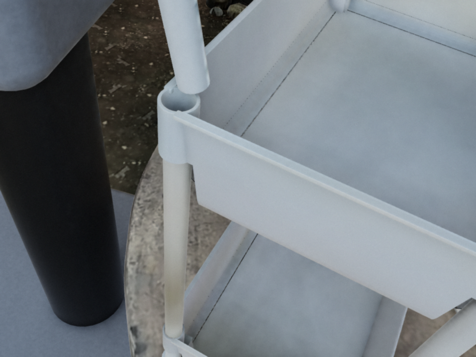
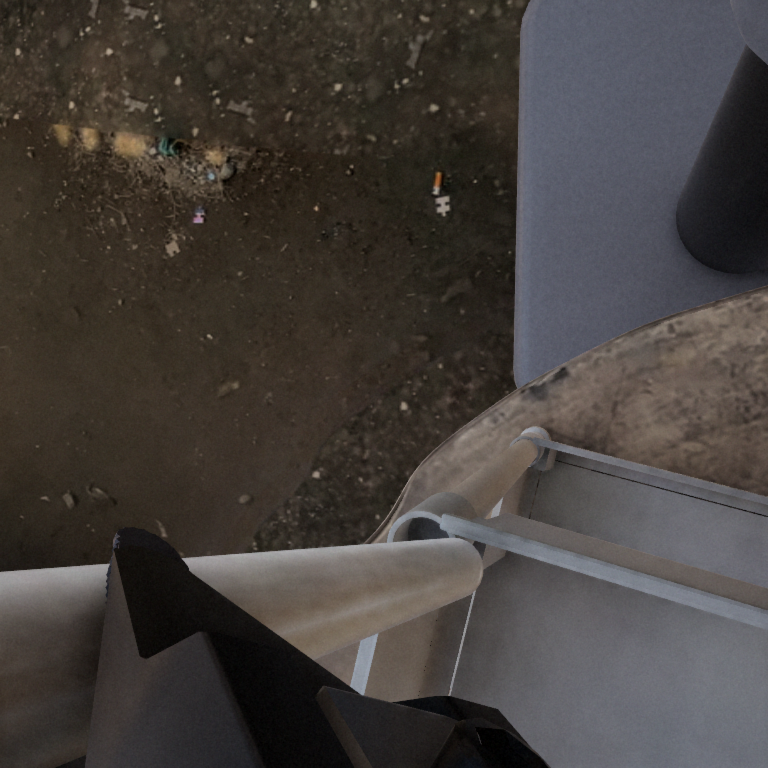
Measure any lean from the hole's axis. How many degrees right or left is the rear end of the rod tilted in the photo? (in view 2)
3° left.
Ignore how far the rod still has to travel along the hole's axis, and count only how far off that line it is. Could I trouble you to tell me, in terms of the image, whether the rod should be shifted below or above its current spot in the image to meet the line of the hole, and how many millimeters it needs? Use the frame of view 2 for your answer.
Above, 3.7 mm
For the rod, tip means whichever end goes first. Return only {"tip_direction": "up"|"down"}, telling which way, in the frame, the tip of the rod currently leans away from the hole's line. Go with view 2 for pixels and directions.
{"tip_direction": "down"}
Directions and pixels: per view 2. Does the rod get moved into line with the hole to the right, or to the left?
left
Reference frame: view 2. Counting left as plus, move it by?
8.8 mm
